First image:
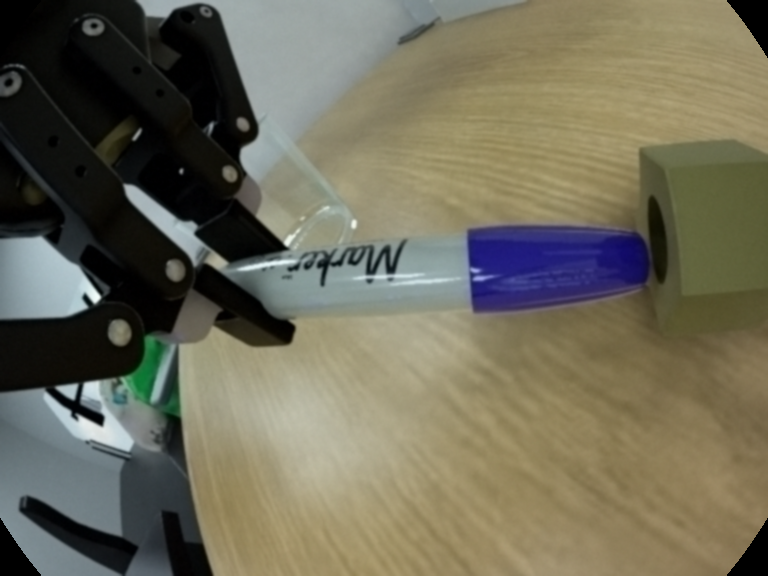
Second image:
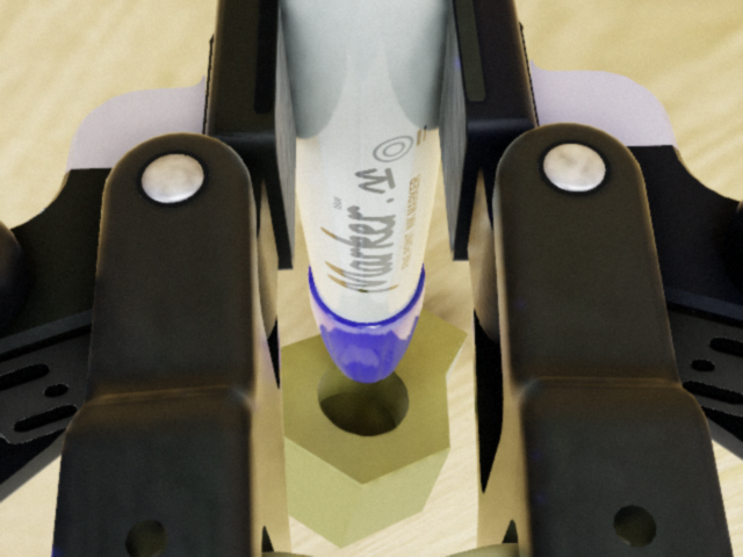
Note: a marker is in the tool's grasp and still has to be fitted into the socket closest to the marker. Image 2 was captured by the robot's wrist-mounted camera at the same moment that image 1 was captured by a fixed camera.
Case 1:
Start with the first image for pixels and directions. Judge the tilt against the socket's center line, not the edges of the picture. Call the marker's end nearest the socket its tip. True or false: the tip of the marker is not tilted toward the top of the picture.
True
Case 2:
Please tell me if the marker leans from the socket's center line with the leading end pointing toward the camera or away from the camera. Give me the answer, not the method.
away
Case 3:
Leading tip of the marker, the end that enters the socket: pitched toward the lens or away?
Away
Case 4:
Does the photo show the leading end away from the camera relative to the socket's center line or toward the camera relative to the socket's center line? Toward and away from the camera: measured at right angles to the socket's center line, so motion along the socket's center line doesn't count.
away
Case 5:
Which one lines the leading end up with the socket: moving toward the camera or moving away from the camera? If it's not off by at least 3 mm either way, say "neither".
toward
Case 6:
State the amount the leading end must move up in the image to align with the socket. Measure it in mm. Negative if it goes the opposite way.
5
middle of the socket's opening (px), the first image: [657, 239]
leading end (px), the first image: [635, 261]
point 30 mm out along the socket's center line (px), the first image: [542, 251]
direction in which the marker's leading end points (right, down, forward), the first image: [0.95, -0.06, -0.30]
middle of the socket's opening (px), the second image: [363, 395]
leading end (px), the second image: [367, 351]
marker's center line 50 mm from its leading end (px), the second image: [366, 259]
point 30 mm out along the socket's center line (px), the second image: [389, 310]
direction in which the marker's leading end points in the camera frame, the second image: [0.00, 0.39, 0.92]
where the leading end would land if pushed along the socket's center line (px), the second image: [363, 364]
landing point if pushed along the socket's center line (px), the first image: [653, 259]
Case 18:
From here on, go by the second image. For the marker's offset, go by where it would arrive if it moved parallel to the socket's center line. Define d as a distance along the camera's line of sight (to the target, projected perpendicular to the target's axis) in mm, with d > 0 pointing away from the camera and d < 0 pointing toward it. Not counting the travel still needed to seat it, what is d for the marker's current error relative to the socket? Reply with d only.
8
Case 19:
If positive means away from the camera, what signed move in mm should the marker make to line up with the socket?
-8 mm
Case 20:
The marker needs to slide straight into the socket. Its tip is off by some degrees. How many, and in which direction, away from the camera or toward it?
20.7 degrees, away from the camera.
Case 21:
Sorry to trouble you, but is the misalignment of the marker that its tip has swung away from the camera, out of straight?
Yes
